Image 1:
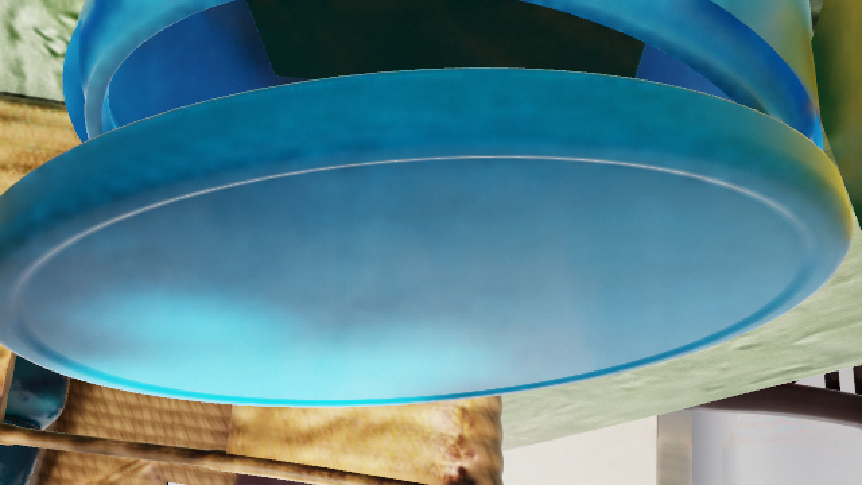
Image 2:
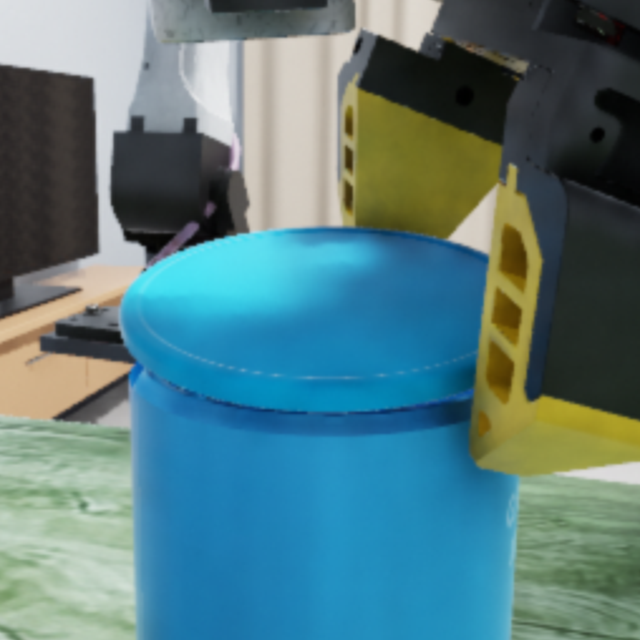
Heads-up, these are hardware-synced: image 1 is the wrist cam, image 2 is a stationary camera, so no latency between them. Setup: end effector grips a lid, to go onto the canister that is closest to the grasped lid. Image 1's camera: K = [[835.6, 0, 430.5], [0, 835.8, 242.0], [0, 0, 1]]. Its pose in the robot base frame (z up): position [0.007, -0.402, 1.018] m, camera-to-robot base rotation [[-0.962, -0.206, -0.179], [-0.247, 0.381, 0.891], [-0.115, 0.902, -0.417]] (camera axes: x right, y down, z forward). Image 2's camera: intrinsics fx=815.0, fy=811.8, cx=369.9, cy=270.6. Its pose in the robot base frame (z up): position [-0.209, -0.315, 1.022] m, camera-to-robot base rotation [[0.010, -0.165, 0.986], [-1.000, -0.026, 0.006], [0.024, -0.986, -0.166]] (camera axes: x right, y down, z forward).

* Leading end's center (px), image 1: (416, 288)
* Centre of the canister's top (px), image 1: (431, 210)
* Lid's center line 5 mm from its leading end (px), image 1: (419, 326)
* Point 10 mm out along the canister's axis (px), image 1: (422, 279)
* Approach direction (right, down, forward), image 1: [0.12, -0.90, 0.42]
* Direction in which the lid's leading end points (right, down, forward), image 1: [-0.08, -0.93, 0.37]
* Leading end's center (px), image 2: (332, 307)
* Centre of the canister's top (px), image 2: (330, 353)
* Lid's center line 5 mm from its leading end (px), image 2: (332, 289)
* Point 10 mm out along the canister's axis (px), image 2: (330, 314)
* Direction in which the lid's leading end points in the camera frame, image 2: [-0.02, 0.93, 0.36]
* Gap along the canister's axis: 12 mm
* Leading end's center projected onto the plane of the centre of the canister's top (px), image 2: (331, 353)
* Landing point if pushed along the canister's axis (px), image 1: (427, 208)

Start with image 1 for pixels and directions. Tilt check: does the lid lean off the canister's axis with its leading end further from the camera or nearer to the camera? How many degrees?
2.6° nearer

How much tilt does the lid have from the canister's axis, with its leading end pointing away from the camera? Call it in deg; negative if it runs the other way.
-2.6

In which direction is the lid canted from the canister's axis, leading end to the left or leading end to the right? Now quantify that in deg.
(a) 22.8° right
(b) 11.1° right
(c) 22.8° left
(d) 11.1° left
d

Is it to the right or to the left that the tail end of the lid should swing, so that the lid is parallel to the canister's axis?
Left

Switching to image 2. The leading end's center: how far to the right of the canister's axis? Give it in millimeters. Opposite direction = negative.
0

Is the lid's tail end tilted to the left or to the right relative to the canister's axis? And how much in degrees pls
1.0° left

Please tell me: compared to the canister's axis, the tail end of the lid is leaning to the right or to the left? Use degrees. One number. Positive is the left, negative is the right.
1.0

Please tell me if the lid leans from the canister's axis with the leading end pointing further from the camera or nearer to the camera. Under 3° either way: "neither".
Further
